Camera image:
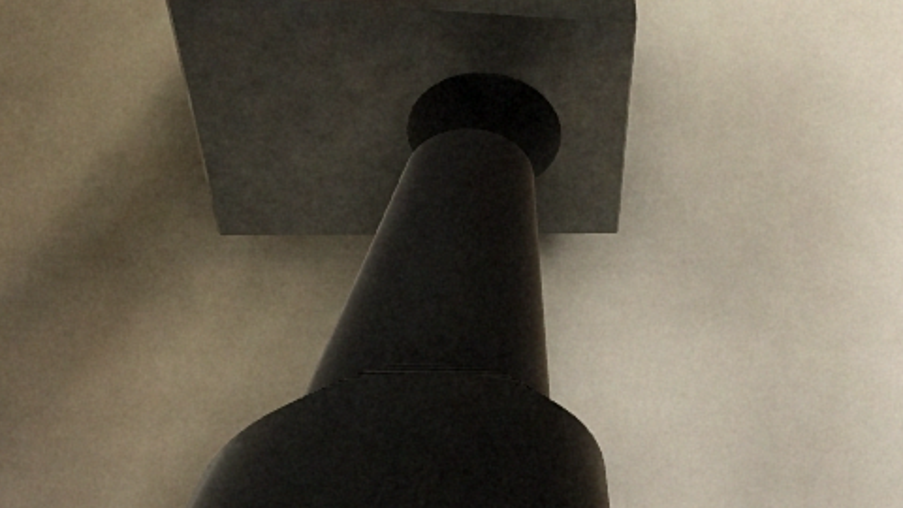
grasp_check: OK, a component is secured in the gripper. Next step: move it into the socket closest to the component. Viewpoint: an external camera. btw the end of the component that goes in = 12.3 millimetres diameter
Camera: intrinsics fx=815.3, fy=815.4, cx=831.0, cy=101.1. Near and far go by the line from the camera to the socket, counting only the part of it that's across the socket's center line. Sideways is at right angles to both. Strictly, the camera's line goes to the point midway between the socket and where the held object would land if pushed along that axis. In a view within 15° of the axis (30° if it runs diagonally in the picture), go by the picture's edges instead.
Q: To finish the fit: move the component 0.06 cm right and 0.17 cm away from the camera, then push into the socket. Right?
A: Yes. It's already straight, so go ahead.
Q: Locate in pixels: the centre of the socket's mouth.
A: [486, 134]
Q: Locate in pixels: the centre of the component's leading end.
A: [470, 177]
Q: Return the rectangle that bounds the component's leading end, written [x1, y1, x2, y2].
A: [403, 127, 534, 224]
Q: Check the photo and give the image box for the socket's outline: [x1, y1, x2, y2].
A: [406, 72, 561, 190]
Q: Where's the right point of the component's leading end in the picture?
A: [534, 185]
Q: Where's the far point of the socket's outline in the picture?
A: [475, 190]
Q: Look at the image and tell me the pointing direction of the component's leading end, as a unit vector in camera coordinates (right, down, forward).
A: [-0.26, -0.53, 0.81]
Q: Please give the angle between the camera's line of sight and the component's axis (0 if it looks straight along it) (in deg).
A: 37 degrees
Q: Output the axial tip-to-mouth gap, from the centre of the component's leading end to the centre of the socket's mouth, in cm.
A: 0.91 cm
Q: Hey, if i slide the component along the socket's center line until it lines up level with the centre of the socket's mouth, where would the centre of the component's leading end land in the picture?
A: [482, 118]
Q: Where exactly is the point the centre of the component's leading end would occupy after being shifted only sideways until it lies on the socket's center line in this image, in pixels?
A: [474, 194]
